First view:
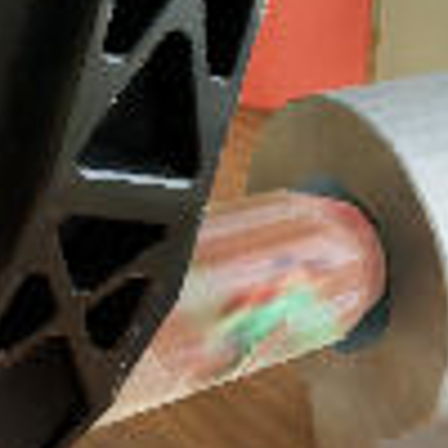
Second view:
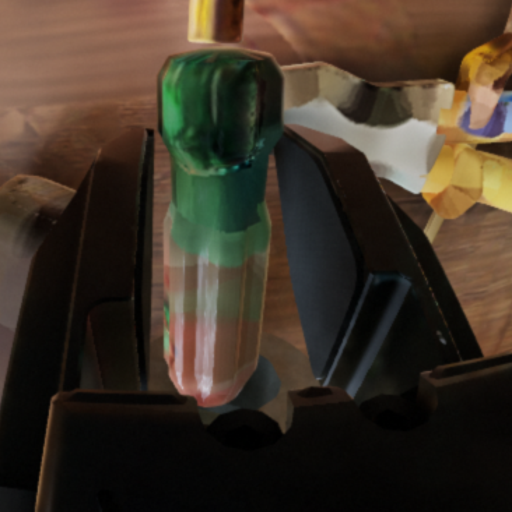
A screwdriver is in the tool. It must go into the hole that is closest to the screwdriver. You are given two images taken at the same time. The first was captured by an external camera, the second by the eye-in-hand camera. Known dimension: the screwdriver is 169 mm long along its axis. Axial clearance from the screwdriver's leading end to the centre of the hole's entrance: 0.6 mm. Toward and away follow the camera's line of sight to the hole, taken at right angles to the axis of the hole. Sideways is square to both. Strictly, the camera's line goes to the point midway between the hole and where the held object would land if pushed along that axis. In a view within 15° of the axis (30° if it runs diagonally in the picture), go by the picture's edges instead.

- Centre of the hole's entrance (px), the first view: [331, 262]
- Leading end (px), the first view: [352, 252]
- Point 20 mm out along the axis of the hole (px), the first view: [216, 294]
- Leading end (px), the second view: [209, 388]
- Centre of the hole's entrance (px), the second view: [228, 378]
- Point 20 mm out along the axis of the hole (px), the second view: [238, 318]
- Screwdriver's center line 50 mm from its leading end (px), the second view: [219, 210]
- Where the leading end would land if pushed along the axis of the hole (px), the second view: [208, 389]
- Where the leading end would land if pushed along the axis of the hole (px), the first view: [355, 251]
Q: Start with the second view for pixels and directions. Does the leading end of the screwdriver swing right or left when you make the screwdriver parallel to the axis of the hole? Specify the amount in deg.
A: Left, 3 degrees
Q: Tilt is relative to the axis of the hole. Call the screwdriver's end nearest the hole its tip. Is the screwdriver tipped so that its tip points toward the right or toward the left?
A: Its tip points toward the right.
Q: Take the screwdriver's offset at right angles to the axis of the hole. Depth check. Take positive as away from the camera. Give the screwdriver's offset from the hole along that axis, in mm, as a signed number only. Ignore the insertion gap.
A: -5.4
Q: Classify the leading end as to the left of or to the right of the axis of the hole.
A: Left
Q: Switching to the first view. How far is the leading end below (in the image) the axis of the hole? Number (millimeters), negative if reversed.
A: -0.6
